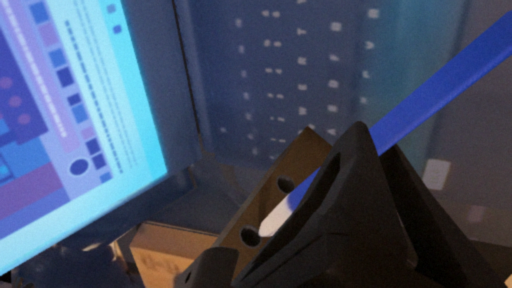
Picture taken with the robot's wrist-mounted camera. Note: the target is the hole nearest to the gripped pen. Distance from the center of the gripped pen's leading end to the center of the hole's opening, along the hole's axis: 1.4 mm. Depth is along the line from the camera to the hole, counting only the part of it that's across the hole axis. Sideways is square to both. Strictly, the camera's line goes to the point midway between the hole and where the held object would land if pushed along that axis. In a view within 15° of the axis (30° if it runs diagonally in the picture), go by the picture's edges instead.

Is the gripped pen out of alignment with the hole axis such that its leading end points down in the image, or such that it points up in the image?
up

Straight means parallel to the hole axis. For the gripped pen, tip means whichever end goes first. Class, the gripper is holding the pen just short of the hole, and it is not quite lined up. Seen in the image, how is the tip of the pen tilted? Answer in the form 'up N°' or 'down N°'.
up 2°

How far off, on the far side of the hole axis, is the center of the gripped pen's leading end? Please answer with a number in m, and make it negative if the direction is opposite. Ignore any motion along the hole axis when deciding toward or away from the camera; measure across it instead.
0.0044

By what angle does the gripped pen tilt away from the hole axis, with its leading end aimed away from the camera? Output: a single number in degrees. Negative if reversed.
2

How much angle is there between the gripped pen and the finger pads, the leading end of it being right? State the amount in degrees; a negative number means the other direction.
0

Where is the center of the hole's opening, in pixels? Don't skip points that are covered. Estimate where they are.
(250, 236)

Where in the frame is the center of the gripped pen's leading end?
(260, 234)

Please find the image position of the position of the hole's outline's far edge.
(257, 230)

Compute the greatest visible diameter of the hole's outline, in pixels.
22 px

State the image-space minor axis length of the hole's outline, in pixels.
17 px

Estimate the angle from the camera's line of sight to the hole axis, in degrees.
37°

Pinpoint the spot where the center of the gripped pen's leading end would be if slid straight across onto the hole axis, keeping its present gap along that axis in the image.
(252, 235)

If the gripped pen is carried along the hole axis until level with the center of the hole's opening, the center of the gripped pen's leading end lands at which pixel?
(259, 235)

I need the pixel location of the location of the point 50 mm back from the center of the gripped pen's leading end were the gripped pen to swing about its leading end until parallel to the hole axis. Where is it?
(316, 183)
